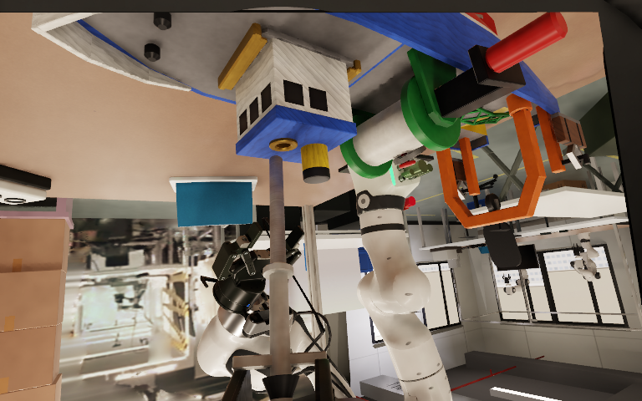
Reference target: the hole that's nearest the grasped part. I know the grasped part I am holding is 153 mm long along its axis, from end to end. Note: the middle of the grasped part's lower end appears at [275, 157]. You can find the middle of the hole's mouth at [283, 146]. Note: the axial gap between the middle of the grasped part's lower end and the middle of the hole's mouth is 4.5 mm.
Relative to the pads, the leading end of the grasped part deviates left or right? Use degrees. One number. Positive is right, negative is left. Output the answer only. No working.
-1
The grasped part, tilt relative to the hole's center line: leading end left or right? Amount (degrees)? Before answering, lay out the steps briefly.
Leading end at [275, 157]
50 mm back along its center line: [277, 229]
If it were straight, that would be at [281, 239]
The difference has a component of 2.7 px left
At about 1.82 px/mm, that's 2.7 / 1.82 = 1.5 mm
Its back end leans asin(1.5 / 50) = 2° that way, so its leading end points right
Final answer: right, 2°
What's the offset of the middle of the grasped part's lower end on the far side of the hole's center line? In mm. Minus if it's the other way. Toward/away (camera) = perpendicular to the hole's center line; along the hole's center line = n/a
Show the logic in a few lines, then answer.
Leading end at [275, 157], hole at [283, 146]
Gap along the axis ≈ 4.5 mm
Pushed straight in, it lands at [275, 150]
Its miss has a component of 3.7 px away from the camera
Scale that way ≈ 0.62 px/mm
Offset = 3.7 / 0.62 = 6.0 mm
Final answer: 6.0
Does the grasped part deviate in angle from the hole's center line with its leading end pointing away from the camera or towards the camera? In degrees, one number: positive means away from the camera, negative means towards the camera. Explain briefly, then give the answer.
If it were straight, the grasped part would be seen about 70° from end-on
It's seen about 49° from end-on
Its back end leans 70 - 49 = 21° towards the camera, so its leading end points away from the camera
Final answer: 21
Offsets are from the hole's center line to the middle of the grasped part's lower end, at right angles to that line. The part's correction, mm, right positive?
5.1 mm
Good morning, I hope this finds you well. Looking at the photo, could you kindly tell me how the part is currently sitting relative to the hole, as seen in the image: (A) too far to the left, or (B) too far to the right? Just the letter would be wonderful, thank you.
A
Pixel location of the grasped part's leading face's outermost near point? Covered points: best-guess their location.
[275, 153]
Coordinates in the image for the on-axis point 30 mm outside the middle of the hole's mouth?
[287, 195]
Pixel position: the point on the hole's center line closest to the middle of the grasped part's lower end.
[284, 153]
